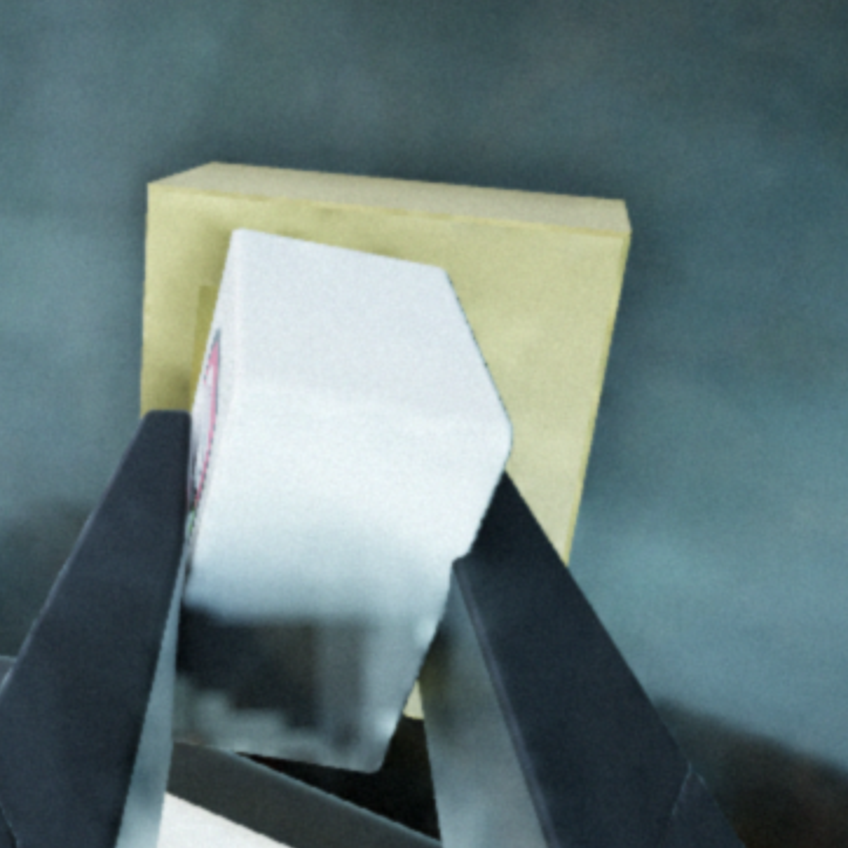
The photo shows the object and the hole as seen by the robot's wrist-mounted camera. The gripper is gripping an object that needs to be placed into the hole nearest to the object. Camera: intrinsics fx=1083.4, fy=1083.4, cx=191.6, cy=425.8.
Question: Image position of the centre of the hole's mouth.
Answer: (276, 451)

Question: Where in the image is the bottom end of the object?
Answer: (294, 406)

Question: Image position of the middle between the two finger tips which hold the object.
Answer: (283, 443)

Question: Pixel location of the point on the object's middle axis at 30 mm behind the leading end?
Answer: (312, 599)

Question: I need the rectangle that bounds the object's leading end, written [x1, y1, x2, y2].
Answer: [165, 221, 444, 559]

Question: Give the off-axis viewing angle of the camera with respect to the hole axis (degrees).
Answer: 25 degrees

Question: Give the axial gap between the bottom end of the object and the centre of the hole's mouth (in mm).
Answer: 12.4 mm

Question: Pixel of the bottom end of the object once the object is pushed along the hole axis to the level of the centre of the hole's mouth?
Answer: (320, 372)

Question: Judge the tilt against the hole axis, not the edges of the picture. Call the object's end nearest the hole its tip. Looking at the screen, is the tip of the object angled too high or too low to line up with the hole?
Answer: Too high

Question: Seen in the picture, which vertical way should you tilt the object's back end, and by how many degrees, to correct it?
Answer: Up, 12°

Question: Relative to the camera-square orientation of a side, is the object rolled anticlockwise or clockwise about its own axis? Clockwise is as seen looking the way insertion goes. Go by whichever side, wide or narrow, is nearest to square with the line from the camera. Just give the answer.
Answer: Clockwise

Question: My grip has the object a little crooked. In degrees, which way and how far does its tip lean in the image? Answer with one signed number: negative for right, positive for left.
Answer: 17°

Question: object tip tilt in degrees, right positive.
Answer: -17

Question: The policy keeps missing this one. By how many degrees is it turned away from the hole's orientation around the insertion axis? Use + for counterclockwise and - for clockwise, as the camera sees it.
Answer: -10°

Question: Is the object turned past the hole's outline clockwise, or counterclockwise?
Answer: clockwise

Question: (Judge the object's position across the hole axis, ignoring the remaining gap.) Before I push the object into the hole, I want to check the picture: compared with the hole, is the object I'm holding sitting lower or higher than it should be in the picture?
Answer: higher

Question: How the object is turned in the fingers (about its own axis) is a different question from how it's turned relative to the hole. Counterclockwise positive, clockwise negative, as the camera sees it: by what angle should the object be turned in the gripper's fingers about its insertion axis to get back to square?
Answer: 11°

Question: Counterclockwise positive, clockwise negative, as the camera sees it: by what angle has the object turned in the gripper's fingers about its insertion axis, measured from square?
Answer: -11°

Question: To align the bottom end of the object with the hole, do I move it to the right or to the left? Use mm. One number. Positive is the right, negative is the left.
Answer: -4.9

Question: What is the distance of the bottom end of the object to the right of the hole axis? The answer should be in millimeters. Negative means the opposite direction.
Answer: 4.9

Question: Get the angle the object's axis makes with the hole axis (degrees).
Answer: 21 degrees
